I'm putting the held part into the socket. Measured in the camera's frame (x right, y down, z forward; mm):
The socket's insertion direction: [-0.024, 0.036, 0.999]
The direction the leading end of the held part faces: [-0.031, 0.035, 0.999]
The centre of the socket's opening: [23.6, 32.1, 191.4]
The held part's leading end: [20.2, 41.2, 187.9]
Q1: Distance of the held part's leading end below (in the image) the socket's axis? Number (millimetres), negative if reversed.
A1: 9.2

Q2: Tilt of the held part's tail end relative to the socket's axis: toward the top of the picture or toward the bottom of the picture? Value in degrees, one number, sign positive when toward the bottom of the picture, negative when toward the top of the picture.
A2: 0

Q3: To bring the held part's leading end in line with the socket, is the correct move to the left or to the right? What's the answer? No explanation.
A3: right
